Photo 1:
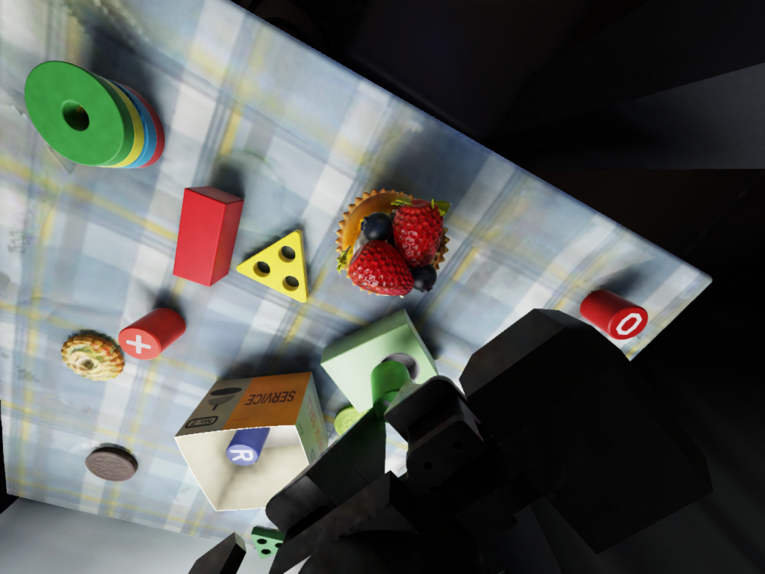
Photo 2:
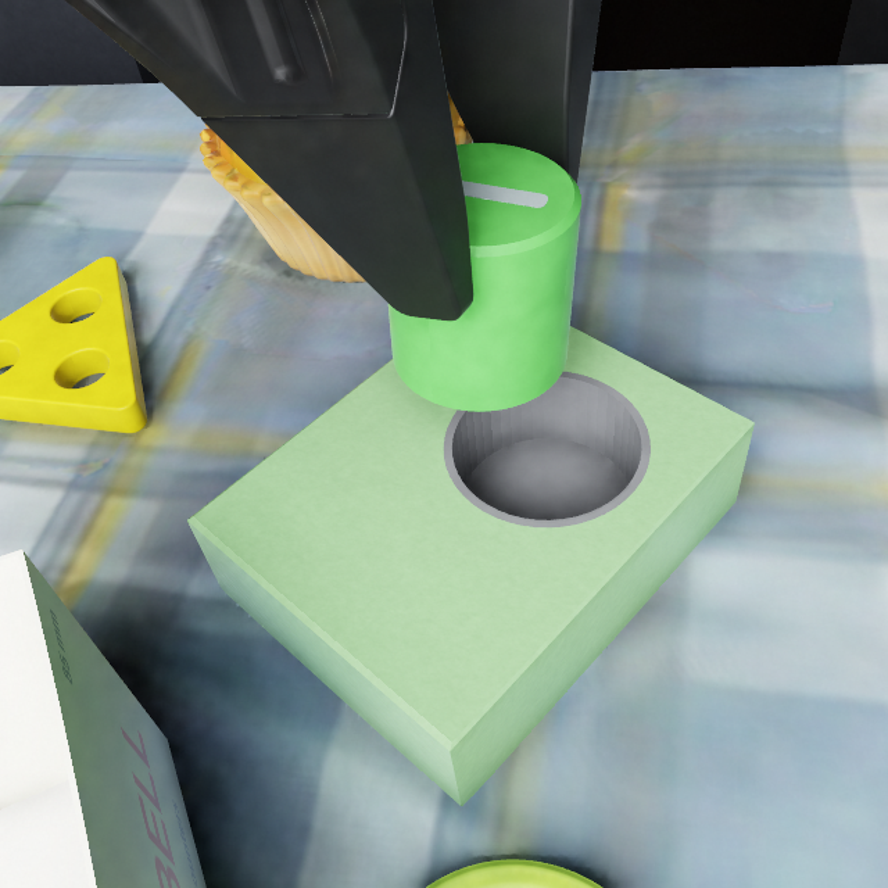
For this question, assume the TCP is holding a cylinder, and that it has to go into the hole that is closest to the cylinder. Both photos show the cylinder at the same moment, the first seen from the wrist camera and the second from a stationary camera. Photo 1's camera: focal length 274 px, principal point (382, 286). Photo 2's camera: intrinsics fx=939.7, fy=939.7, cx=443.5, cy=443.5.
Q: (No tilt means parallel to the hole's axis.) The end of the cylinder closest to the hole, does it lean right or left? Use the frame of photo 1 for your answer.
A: It leans left.

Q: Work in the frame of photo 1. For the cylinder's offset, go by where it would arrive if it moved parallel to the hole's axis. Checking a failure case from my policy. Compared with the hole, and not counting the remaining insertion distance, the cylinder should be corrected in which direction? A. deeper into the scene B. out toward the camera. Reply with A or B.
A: A

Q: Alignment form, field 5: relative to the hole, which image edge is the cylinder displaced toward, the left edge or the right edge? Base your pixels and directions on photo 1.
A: Left edge

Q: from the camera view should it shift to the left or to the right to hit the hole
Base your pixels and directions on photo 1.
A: to the right
